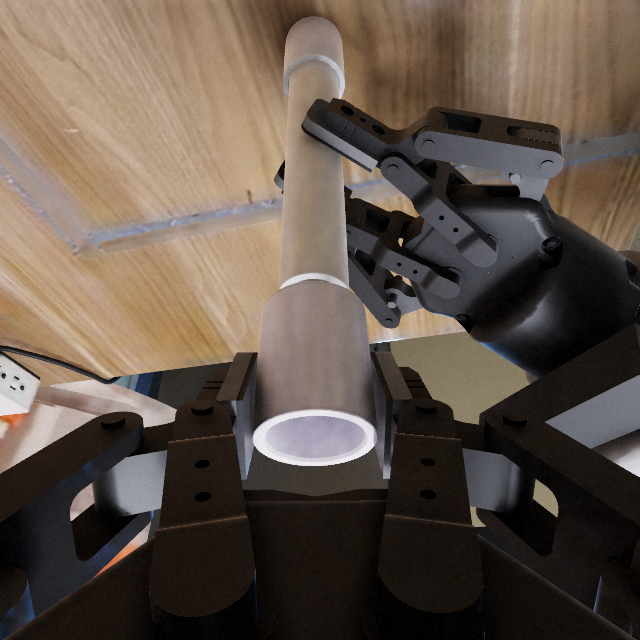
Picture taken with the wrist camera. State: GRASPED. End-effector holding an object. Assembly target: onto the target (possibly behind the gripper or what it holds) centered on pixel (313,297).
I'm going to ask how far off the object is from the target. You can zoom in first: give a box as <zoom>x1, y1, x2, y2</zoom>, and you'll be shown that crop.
<zoom>110, 110, 500, 500</zoom>
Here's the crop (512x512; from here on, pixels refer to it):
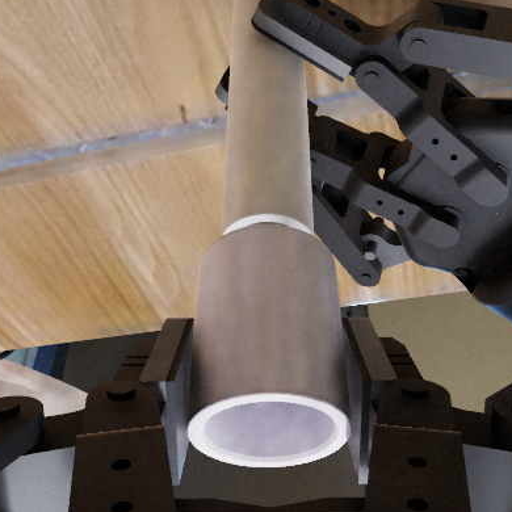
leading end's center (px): [267, 270]
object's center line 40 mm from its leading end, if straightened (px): [266, 423]
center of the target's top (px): [267, 245]
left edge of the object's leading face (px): [198, 271]
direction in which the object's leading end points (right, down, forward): [-0.02, -0.78, 0.63]
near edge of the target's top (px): [267, 214]
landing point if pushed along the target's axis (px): [267, 207]
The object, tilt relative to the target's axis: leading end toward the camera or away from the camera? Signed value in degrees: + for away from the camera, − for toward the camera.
3
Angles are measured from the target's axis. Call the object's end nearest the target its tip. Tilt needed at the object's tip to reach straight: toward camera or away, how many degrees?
Toward, 3°
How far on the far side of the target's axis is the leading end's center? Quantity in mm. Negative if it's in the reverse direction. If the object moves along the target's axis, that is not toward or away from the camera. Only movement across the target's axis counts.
-16
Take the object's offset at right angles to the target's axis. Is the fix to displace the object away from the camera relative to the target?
Yes
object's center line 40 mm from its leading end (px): [269, 418]
